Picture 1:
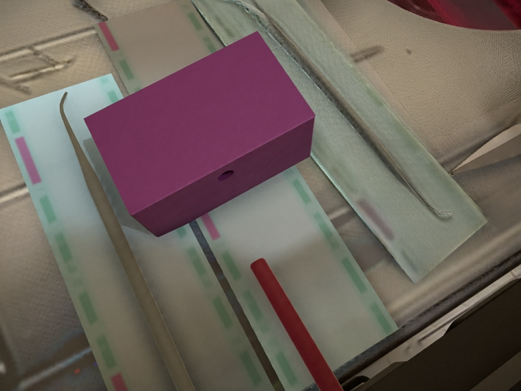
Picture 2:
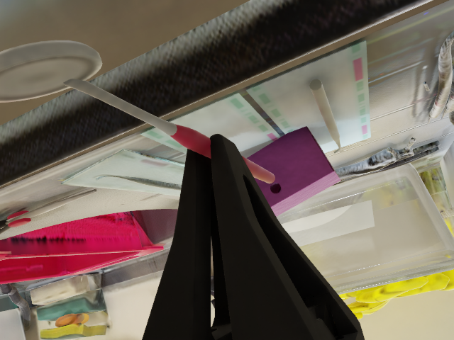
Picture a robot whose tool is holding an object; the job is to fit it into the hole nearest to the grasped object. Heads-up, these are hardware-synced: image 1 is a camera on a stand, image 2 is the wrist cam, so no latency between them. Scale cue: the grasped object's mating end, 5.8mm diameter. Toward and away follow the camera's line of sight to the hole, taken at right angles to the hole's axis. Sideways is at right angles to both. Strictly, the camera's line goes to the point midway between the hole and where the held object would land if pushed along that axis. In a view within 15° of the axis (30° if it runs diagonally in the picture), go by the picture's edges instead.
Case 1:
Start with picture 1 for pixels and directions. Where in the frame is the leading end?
(256, 261)
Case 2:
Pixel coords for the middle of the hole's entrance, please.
(225, 175)
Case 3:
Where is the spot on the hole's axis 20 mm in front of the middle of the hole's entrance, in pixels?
(253, 223)
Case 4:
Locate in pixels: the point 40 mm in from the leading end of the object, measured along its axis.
(324, 377)
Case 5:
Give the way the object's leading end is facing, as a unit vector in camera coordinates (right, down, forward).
[-0.50, -0.81, 0.29]
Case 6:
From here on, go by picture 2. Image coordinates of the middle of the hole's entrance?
(275, 188)
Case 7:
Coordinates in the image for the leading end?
(270, 178)
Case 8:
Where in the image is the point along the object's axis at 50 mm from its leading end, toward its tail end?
(234, 161)
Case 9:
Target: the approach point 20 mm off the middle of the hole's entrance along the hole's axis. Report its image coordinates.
(266, 184)
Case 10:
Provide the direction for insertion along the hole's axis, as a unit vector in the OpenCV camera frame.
[0.36, 0.15, 0.92]
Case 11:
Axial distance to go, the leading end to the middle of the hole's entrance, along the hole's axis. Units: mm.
31.8 mm
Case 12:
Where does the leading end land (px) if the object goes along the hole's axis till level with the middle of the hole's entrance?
(284, 185)
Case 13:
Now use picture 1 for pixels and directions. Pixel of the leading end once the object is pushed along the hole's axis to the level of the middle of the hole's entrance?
(211, 181)
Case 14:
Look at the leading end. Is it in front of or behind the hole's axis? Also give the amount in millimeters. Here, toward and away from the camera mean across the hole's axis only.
in front, 1.8 mm
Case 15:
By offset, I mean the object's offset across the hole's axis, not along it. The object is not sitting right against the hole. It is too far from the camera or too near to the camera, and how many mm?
Too near to the camera, by 1.8 mm.
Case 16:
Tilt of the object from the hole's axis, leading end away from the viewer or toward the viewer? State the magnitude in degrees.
toward, 1°
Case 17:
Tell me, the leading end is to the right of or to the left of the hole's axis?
left
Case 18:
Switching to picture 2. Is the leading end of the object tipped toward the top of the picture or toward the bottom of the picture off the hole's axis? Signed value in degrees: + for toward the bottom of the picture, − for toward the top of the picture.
0
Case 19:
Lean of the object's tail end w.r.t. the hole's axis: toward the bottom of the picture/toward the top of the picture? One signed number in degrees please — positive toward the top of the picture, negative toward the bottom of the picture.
0
